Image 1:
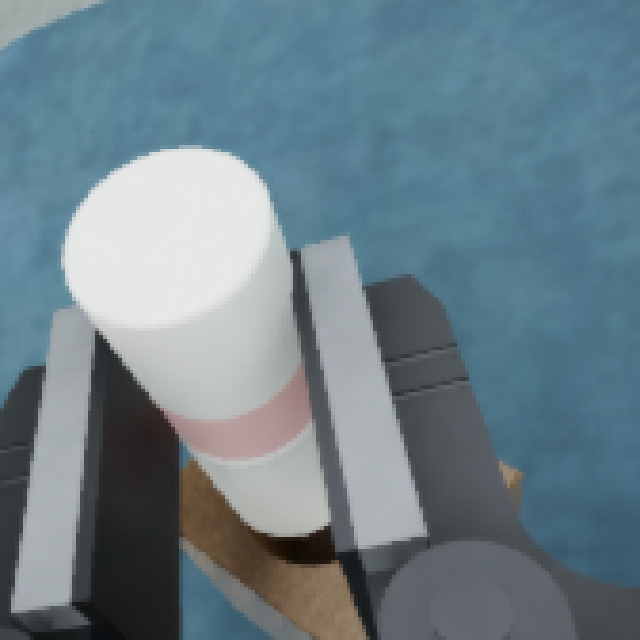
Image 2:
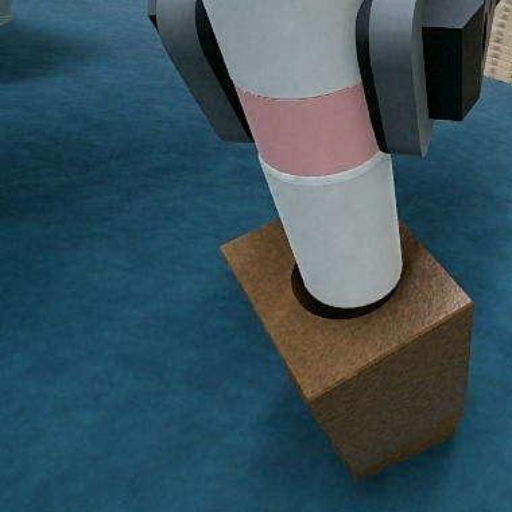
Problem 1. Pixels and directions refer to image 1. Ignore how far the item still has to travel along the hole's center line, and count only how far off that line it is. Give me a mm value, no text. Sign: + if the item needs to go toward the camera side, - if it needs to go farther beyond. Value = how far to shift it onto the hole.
3

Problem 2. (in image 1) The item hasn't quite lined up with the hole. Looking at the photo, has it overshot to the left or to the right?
It has overshot to the left.

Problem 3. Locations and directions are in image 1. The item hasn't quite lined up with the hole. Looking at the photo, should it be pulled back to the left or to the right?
It should be pulled back to the right.

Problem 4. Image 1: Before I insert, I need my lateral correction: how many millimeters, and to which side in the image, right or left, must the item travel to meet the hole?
2 mm, right

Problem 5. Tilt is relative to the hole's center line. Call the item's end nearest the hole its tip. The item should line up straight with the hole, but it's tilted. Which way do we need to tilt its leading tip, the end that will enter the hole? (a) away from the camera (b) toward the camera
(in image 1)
b

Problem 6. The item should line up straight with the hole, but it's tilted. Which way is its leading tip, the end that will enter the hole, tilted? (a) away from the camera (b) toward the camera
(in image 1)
a
